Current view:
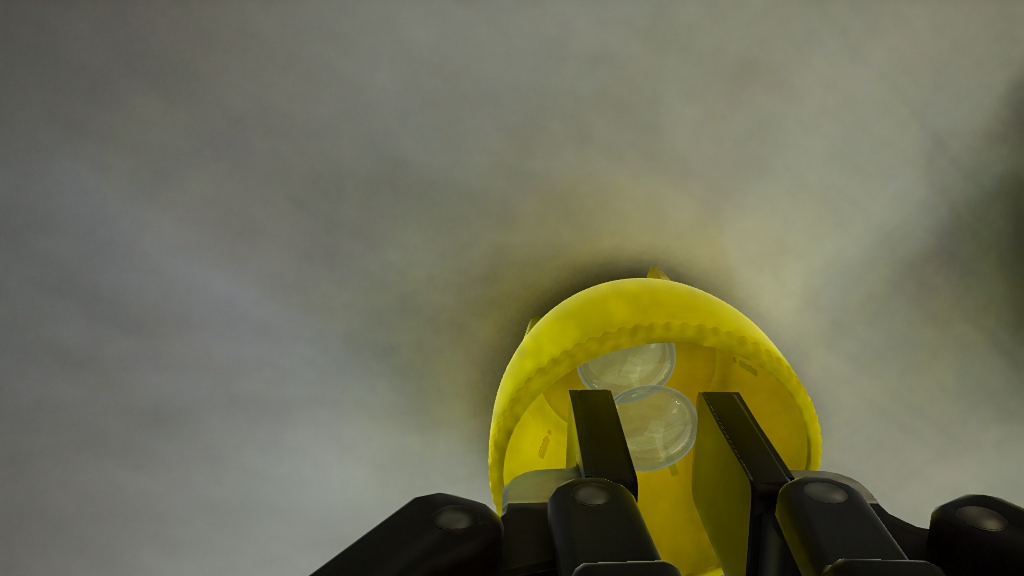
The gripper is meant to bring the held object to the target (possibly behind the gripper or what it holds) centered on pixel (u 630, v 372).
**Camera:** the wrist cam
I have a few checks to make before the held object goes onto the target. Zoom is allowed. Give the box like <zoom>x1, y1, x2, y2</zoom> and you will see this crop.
<zoom>540, 310, 740, 510</zoom>
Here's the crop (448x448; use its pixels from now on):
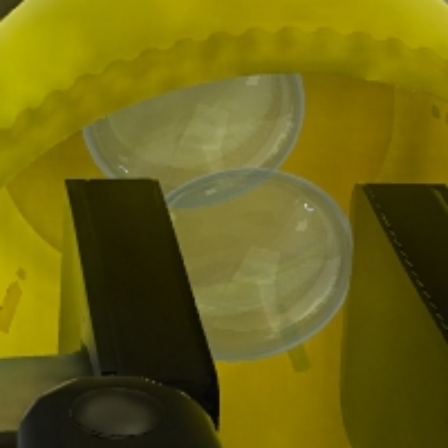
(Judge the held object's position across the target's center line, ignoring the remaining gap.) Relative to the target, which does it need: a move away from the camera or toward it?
toward
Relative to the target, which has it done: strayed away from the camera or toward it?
away
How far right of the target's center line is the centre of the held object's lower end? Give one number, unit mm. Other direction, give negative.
+0.4
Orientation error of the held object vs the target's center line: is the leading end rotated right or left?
Right
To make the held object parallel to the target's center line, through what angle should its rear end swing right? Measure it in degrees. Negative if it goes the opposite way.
+4
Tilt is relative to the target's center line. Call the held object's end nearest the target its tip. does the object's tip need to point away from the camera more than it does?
yes
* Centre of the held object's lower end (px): (235, 242)
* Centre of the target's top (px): (201, 140)
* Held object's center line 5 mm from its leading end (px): (243, 287)
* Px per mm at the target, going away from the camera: 9.5
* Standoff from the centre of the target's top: 11.7 mm
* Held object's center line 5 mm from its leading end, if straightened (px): (245, 280)
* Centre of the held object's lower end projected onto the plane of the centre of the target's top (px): (213, 162)
